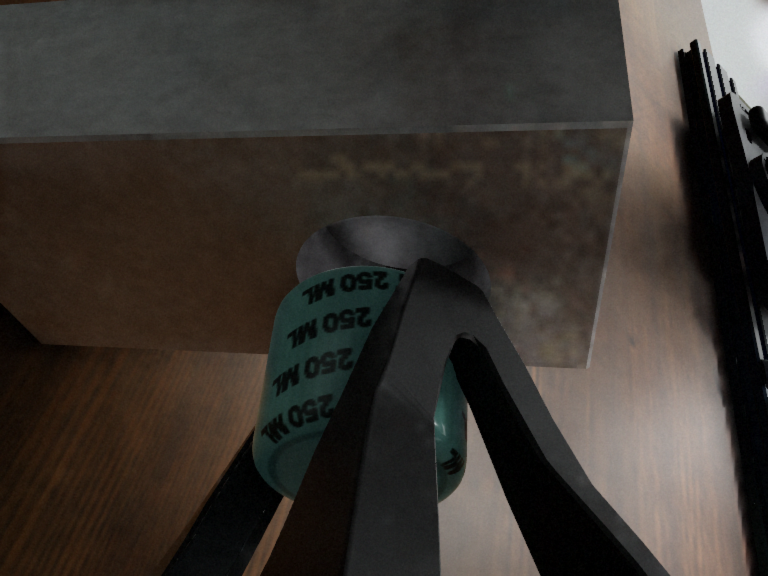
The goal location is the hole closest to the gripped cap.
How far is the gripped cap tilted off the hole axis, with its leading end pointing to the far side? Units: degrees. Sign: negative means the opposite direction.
7

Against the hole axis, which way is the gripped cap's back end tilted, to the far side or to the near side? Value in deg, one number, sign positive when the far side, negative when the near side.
-7

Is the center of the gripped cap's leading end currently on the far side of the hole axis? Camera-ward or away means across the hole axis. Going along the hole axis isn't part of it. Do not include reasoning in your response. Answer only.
yes

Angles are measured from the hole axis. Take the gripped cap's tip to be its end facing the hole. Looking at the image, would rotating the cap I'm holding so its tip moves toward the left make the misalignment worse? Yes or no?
Yes

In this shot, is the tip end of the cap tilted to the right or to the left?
It's tilted to the left.
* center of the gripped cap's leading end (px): [371, 328]
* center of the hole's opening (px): [392, 283]
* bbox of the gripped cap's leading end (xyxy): [277, 260, 467, 383]
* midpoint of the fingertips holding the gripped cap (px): [381, 342]
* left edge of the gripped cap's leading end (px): [277, 316]
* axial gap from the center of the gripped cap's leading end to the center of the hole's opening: 6 mm
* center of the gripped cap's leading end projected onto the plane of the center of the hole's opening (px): [377, 298]
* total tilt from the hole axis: 8°
